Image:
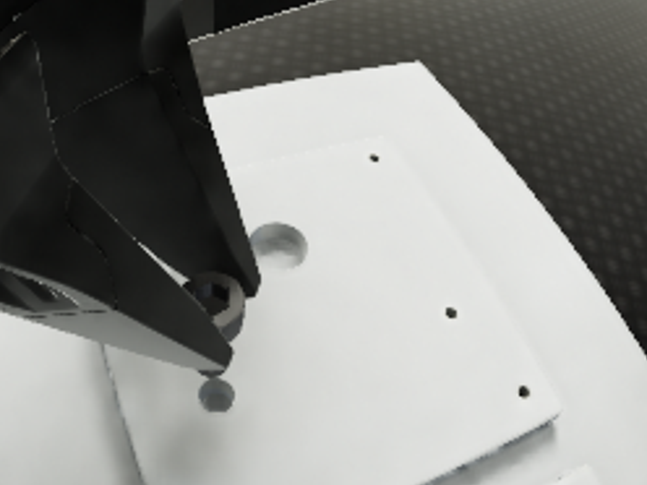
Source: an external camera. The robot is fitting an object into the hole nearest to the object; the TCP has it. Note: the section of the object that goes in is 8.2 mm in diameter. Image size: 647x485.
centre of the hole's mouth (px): (216, 395)
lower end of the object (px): (211, 361)
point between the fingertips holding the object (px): (225, 326)
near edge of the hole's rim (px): (216, 412)
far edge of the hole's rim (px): (216, 378)
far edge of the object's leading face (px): (211, 345)
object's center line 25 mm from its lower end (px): (211, 307)
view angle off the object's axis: 25 degrees
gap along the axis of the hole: 11.0 mm
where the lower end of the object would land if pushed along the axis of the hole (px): (211, 381)

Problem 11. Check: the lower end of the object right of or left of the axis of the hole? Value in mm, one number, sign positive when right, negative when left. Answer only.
-1.1

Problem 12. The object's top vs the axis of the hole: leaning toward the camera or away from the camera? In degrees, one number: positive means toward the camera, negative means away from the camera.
1

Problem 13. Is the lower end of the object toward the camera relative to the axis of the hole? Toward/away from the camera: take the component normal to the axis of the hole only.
no

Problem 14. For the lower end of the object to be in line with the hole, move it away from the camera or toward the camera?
toward
